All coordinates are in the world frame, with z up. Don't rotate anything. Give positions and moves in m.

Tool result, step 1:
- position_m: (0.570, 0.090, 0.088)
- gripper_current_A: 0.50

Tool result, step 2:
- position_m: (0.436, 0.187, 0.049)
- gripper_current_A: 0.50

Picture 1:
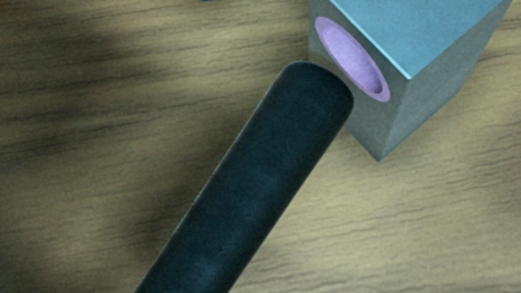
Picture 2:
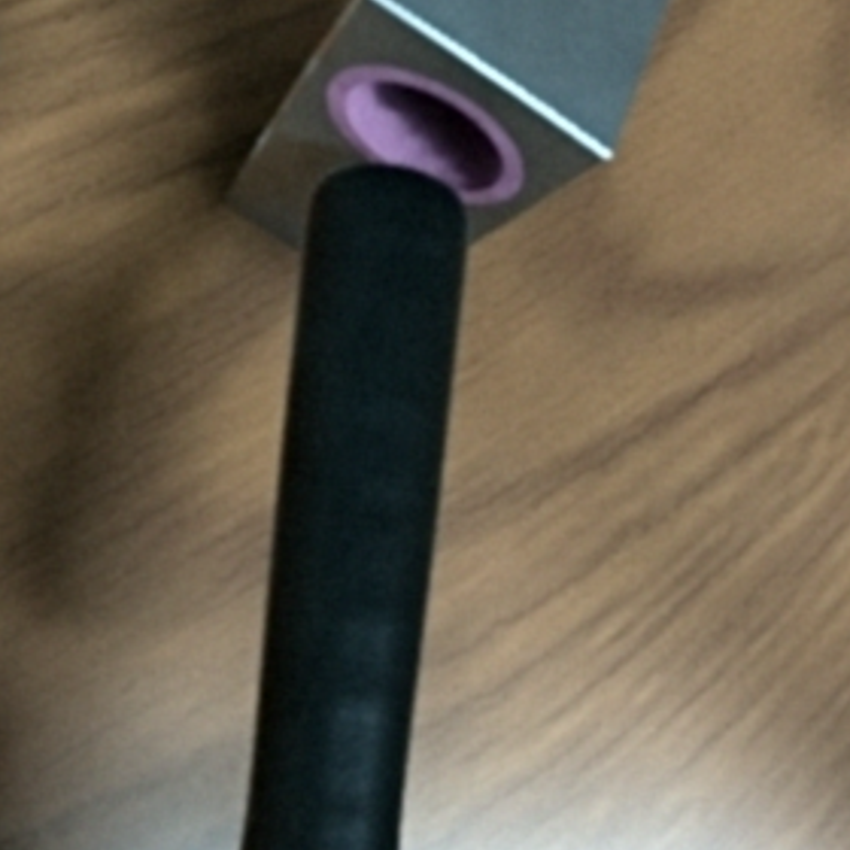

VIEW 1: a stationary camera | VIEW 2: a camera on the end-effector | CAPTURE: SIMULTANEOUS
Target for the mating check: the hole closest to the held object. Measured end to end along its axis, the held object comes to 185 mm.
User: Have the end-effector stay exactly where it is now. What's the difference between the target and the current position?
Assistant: (0.000, 0.000, 0.000)
